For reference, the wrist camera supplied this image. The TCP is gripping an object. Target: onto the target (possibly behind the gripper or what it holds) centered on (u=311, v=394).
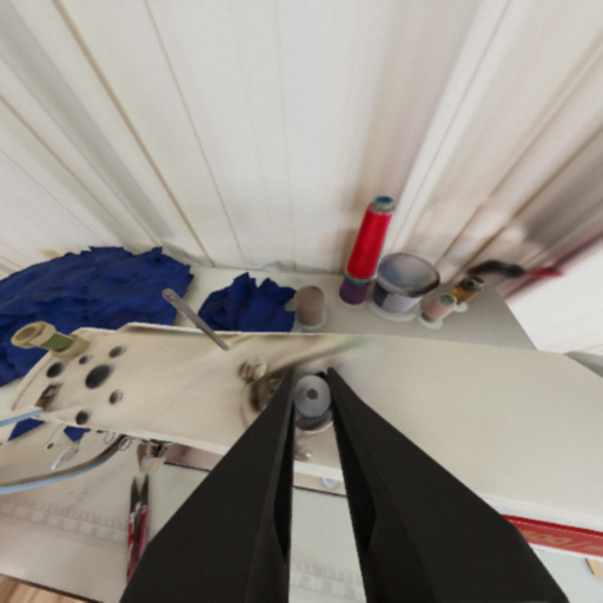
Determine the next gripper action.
Tilt the object's rear end 3° toward the bottom of the picture, pivoting on its bottom. Move the object 2 mm toward the top of the picture. Then slide it straight on.
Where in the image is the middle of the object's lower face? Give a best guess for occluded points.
(311, 397)
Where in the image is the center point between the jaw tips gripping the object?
(310, 376)
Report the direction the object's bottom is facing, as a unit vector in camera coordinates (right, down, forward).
[0.04, 0.62, 0.79]
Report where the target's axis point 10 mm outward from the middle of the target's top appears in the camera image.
(311, 392)
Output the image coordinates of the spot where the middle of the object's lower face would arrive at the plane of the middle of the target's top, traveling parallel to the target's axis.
(311, 397)
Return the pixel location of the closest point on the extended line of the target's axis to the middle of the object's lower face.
(311, 394)
